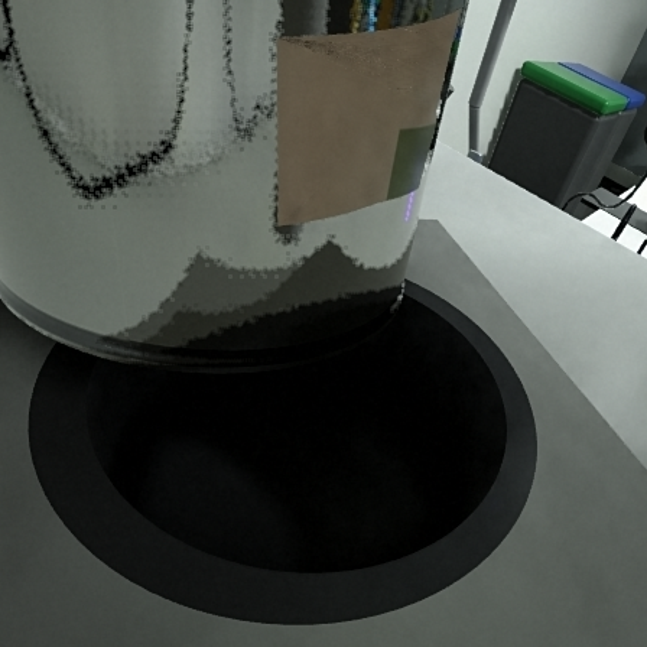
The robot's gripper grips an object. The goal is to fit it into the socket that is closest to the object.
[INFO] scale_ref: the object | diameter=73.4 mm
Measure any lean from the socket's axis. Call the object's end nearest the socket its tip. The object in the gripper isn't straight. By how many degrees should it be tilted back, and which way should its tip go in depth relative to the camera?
5°, tip away from the camera
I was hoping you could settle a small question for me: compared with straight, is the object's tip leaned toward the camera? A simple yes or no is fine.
Yes
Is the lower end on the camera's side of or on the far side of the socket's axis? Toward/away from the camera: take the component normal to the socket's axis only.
far side
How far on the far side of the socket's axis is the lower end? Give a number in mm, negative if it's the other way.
25.8
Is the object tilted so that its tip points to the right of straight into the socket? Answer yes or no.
yes
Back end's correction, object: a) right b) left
a
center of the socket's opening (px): (326, 379)
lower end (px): (228, 259)
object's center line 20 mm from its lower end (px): (229, 163)
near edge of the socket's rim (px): (325, 572)
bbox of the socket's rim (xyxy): [85, 265, 506, 572]
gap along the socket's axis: 6.6 mm
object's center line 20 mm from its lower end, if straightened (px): (232, 168)
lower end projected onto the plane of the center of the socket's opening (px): (227, 284)
